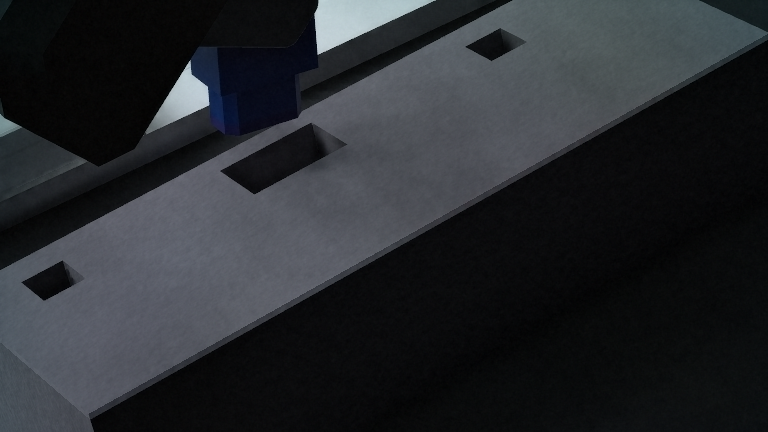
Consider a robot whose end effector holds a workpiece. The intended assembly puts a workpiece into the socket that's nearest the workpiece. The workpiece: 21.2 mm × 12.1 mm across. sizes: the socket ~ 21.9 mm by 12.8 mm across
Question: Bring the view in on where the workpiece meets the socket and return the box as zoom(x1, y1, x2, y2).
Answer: zoom(160, 0, 460, 300)
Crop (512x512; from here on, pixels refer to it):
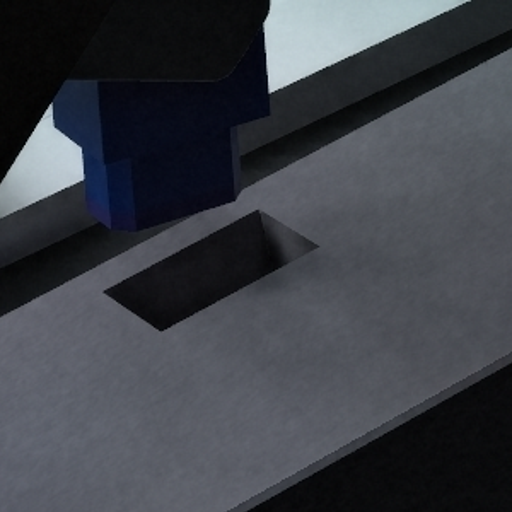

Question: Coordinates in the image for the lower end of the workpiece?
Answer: (168, 204)

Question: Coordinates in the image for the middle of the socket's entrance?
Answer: (210, 269)

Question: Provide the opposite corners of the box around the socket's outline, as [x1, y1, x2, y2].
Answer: [101, 208, 320, 332]

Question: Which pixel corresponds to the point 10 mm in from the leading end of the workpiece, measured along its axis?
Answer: (162, 123)

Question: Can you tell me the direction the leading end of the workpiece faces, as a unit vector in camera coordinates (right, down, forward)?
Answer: [0.05, 0.88, 0.47]

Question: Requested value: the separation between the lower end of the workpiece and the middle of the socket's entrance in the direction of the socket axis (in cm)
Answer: 0.83 cm

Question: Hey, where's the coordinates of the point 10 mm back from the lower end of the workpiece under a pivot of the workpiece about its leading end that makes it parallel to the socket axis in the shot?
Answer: (149, 128)

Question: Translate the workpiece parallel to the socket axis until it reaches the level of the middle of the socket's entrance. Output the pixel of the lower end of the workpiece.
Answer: (184, 265)

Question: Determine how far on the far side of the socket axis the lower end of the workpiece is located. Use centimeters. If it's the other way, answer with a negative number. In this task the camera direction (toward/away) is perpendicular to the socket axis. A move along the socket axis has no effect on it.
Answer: 0.22

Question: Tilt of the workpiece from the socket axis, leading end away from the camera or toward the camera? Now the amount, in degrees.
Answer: toward, 4°

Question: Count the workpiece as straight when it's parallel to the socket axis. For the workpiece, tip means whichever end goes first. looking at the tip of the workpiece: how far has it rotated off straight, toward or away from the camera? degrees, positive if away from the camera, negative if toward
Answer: -4°

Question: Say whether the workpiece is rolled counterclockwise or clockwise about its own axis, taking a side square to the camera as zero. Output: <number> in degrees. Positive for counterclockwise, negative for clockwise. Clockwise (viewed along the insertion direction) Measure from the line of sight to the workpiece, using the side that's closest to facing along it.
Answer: 27

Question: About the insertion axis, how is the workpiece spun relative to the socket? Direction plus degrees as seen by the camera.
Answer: CW 3°

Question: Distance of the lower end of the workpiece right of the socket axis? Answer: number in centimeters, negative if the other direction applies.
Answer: -0.28

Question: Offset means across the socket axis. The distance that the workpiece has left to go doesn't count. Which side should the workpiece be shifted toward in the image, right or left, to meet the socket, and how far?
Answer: Right, 2.8 mm

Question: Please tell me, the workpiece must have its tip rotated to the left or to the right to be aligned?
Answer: To the right.
